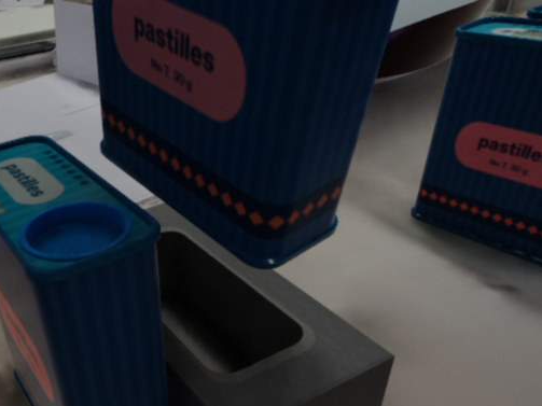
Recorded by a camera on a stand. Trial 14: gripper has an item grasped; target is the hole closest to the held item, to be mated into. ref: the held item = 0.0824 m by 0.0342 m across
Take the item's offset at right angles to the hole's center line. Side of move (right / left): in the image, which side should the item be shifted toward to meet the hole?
Left
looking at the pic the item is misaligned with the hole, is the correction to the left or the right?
to the left
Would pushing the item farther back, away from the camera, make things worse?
Yes
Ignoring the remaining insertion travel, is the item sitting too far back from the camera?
Yes.
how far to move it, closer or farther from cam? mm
closer, 3 mm
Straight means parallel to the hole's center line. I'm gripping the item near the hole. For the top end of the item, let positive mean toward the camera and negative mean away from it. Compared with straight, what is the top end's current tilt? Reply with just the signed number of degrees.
9
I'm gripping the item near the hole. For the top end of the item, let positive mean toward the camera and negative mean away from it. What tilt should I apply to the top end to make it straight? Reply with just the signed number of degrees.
-9
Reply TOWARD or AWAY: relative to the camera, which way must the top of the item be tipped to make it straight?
AWAY
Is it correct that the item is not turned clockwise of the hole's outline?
Yes
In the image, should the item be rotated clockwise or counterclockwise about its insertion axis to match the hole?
clockwise
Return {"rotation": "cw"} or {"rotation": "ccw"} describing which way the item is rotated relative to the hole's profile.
{"rotation": "ccw"}
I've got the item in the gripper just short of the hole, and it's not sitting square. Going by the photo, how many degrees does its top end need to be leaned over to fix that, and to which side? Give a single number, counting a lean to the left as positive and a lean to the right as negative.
4°
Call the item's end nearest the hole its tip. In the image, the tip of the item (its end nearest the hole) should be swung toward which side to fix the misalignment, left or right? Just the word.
right
